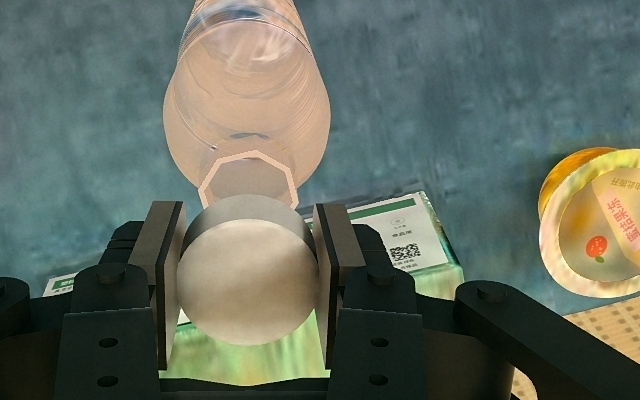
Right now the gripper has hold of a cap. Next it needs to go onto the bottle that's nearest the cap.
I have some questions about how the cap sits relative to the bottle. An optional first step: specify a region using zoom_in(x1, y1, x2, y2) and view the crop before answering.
zoom_in(110, 70, 340, 300)
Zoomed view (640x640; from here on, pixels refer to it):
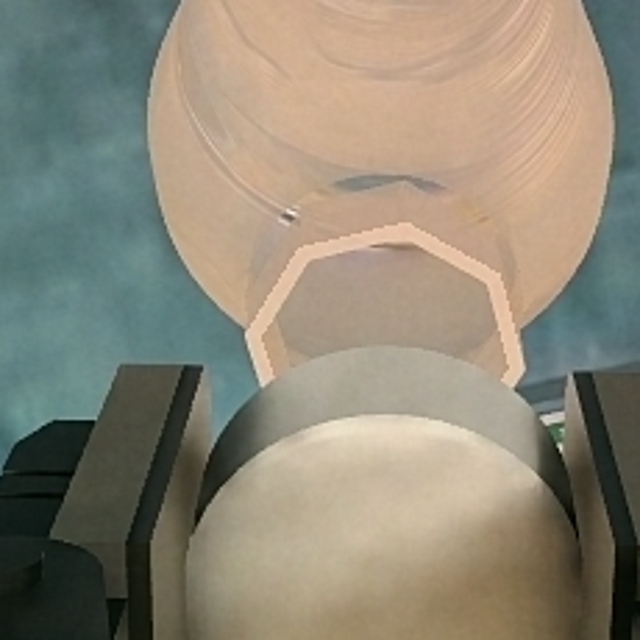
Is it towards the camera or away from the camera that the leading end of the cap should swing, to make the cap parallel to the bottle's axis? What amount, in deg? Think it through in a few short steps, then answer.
Leading end at x=387, y=518
10 mm back along its center line: x=386, y=578
If it were straight, that would be at x=387, y=581
The difference has a component of 3.1 px towards the camera
At about 11.25 px/mm, that's 3.1 / 11.25 = 0.3 mm
Its tail end leans asin(0.3 / 10) = 2° that way, so its leading end points away from the camera
=> Towards, 2°
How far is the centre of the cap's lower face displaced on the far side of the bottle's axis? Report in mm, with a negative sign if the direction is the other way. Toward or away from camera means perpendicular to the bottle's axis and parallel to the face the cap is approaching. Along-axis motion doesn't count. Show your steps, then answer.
Leading end at x=387, y=518, bottle at x=386, y=352
Gap along the axis ≈ 20.9 mm
Pushed straight on, it lands at x=385, y=406
Its miss has a component of 54.1 px away from the camera
Scale that way ≈ 10.07 px/mm
Offset = 54.1 / 10.07 = 5.4 mm
=> 5.4
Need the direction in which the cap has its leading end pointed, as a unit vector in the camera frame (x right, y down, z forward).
[-0.08, -0.39, 0.92]
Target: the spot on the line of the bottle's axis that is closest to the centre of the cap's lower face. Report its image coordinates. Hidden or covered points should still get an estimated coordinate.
x=387, y=459
